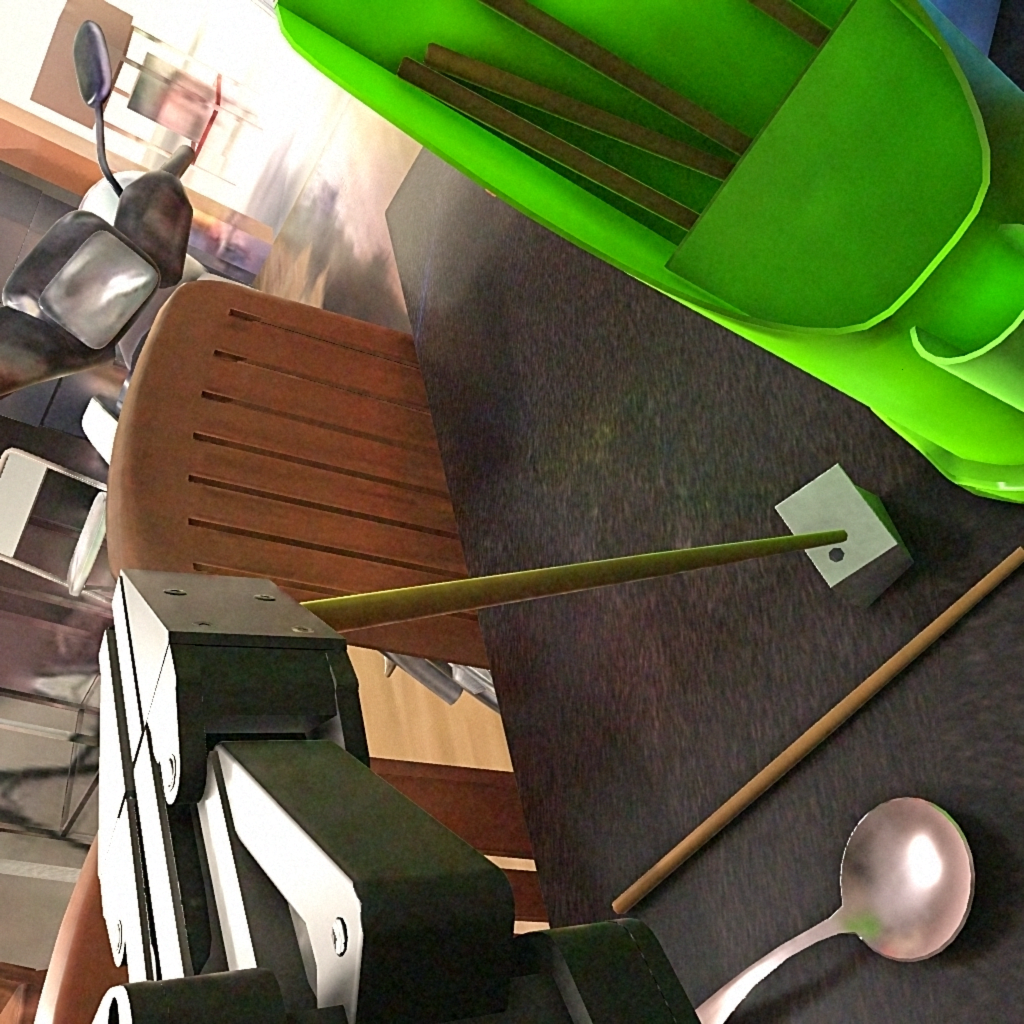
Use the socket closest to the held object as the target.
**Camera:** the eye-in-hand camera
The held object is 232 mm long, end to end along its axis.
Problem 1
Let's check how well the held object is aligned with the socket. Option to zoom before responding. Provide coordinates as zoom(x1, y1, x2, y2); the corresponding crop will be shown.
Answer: zoom(780, 480, 880, 580)
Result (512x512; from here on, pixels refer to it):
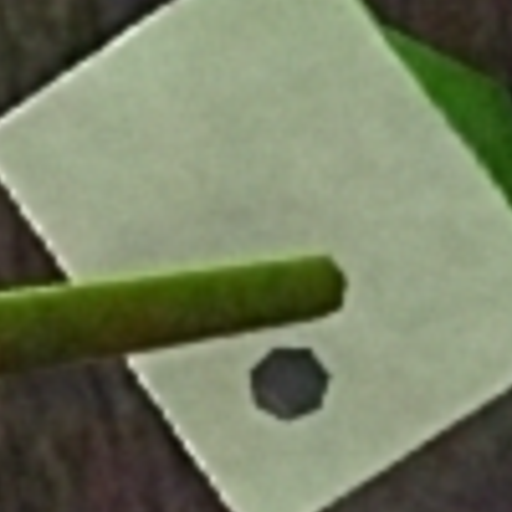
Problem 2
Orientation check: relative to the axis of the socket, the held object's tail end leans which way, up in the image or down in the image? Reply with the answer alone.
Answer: down
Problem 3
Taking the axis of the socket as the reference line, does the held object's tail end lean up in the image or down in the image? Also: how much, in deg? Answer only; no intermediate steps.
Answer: 14 degrees down
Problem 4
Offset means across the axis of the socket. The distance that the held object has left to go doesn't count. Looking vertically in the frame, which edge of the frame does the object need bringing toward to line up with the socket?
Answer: The bottom edge
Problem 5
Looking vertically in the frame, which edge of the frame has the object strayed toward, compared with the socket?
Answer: The top edge
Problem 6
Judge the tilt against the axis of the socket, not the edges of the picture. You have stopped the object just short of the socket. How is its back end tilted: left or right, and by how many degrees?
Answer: Left, 18°
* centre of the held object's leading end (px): [315, 286]
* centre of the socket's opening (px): [289, 383]
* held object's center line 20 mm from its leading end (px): [164, 309]
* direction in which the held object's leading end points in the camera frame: [0.71, -0.06, 0.70]
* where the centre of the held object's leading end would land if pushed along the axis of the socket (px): [387, 361]
